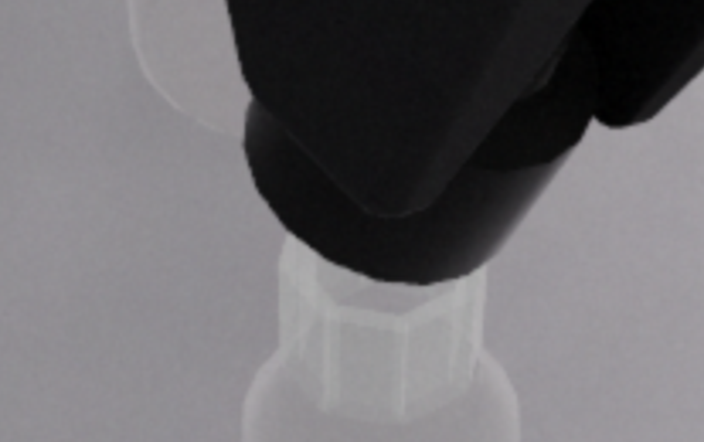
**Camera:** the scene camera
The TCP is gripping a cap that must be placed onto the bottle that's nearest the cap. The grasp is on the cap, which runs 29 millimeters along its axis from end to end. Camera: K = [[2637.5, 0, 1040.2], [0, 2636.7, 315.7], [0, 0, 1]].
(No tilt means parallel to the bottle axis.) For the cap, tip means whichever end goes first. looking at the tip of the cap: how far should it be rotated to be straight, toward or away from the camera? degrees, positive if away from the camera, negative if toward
-4°

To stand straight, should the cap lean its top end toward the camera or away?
away

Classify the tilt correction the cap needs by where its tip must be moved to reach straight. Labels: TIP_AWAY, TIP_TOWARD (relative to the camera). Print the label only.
TIP_TOWARD

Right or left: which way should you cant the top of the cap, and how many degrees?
Left, 21 degrees

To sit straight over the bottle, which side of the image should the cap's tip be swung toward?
Right

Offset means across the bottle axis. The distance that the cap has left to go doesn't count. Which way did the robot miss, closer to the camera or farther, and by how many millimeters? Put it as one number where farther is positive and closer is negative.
-2.3 mm

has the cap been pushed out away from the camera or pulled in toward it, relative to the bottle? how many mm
pulled in toward the camera, 2.3 mm
